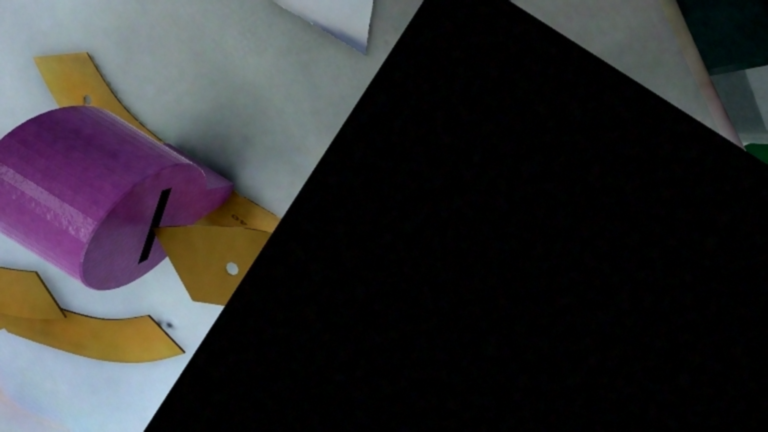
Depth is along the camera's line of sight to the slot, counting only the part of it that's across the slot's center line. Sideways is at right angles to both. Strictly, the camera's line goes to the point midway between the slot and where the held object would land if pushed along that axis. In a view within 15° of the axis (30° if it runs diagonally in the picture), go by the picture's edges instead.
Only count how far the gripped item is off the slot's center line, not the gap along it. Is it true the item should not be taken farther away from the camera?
No

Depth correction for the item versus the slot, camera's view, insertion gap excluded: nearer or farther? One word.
farther

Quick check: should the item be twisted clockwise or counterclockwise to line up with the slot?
counterclockwise
